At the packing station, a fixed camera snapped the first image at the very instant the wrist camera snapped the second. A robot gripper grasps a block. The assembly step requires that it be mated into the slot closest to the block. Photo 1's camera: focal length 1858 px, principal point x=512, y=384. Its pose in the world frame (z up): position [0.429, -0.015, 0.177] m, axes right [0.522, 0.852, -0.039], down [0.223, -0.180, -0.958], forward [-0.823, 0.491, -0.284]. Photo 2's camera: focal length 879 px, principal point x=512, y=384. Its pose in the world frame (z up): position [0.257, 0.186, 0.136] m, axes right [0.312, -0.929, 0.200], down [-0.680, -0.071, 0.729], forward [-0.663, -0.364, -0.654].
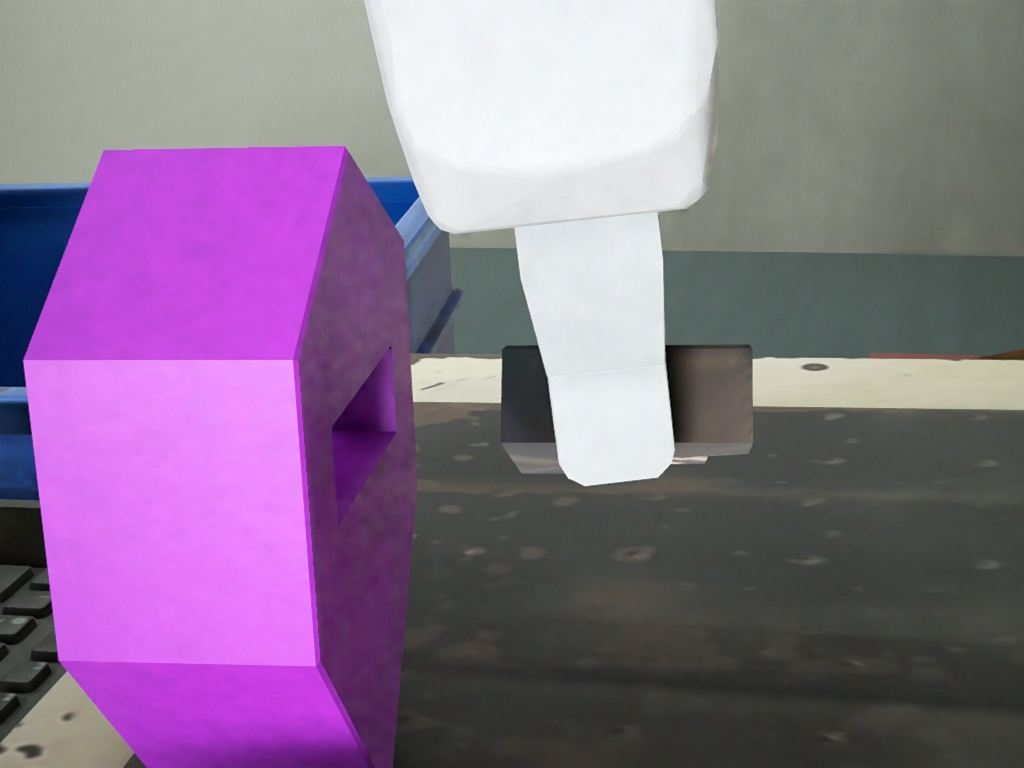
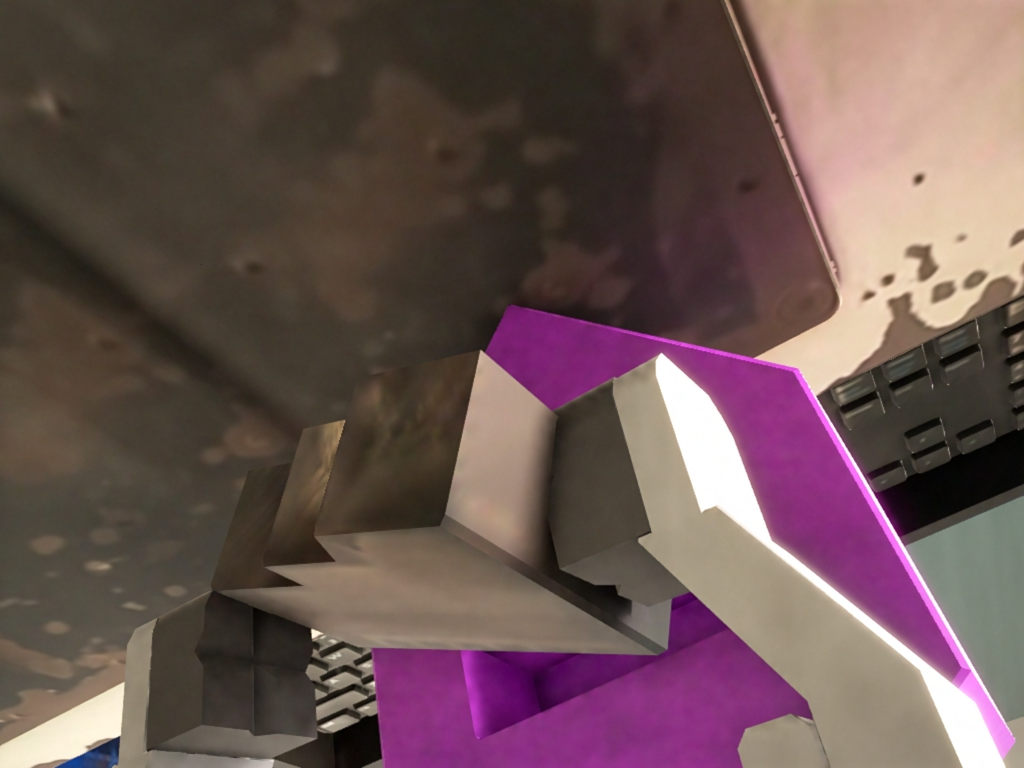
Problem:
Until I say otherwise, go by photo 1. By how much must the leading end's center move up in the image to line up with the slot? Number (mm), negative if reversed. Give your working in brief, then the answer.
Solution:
Leading end at x=512, y=413, slot at x=366, y=429
Gap along the axis ≈ 25.7 mm
Pushed straight in, it lands at x=368, y=413
Its miss has a component of 16.4 px up in the image
Scale that way ≈ 5.68 px/mm
Offset = 16.4 / 5.68 = 2.9 mm
Final answer: -2.9
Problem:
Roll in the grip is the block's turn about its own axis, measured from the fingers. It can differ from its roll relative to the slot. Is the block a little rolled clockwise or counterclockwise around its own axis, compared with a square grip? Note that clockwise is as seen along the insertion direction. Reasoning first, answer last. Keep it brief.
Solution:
Across its leading end, its midline runs from x=511, y=459 to x=513, y=368
Square in the fingers, that would run from x=513, y=458 to x=511, y=368
So it's rolled about 20° clockwise
Final answer: Clockwise
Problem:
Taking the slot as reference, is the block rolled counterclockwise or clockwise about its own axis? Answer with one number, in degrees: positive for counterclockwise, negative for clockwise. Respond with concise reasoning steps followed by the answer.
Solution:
Across its leading end, its midline runs from x=511, y=459 to x=513, y=368
Matched to the slot, that would run from x=513, y=457 to x=511, y=369
So it's rolled about 25° clockwise
Final answer: -25
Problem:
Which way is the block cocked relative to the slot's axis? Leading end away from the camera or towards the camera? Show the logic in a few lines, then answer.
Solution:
If it were straight, the block would be seen about 82° from end-on
It's seen about 86° from end-on
Its rear end leans 86 - 82 = 4° away from the camera, so its leading end points towards the camera
Final answer: Towards
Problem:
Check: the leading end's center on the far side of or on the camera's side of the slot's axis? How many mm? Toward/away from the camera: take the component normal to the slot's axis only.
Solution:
Far side, 1.2 mm
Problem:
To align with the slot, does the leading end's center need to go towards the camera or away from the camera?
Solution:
Towards
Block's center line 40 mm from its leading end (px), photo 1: x=743, y=414
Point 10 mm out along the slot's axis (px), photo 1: x=422, y=429
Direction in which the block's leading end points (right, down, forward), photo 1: [-1.00, 0.00, 0.08]
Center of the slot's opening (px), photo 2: x=601, y=624
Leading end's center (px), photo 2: x=503, y=590
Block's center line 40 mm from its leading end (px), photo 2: x=270, y=464
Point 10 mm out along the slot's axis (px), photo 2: x=570, y=604
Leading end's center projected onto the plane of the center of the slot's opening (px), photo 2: x=594, y=644
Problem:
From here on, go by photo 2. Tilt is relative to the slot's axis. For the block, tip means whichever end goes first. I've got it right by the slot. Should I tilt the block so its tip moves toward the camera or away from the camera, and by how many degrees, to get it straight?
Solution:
Tip away from the camera, 3°
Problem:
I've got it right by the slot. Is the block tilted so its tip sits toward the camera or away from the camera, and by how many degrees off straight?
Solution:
Tip toward the camera, 3°
